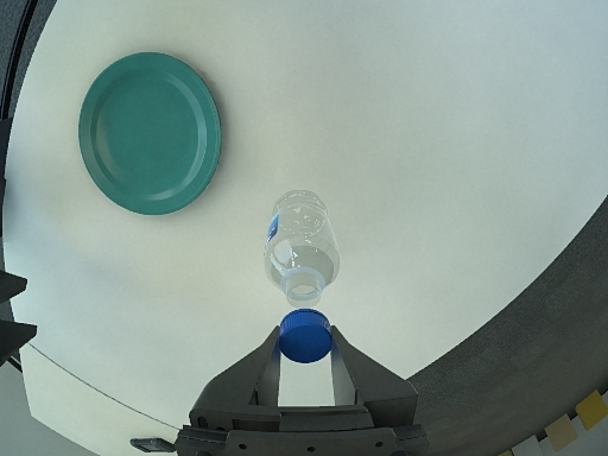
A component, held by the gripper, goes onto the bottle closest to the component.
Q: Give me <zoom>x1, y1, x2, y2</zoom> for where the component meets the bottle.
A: <zoom>230, 230, 370, 370</zoom>
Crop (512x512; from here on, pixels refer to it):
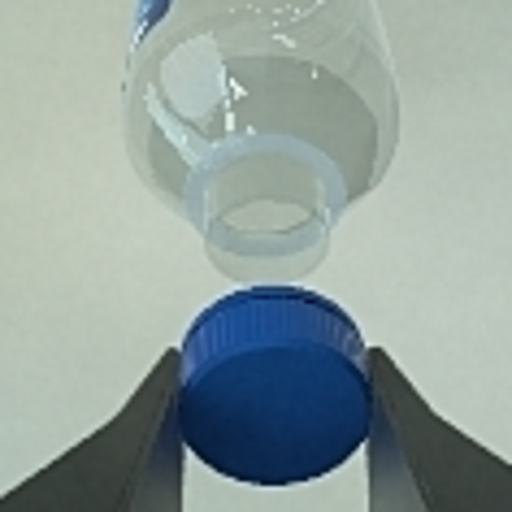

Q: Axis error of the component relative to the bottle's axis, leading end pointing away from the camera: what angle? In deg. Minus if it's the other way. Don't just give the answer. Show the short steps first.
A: If it were straight, the component would be seen about 49° from end-on
It's seen about 36° from end-on
Its rear end leans 49 - 36 = 13° closer to the camera, so its leading end points farther from the camera
Answer: 13
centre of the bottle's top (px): (267, 242)
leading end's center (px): (272, 361)
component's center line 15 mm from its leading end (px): (276, 419)
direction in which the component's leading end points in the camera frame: [-0.03, -0.28, 0.96]
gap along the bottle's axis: 32.7 mm
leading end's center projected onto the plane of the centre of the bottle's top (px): (266, 229)
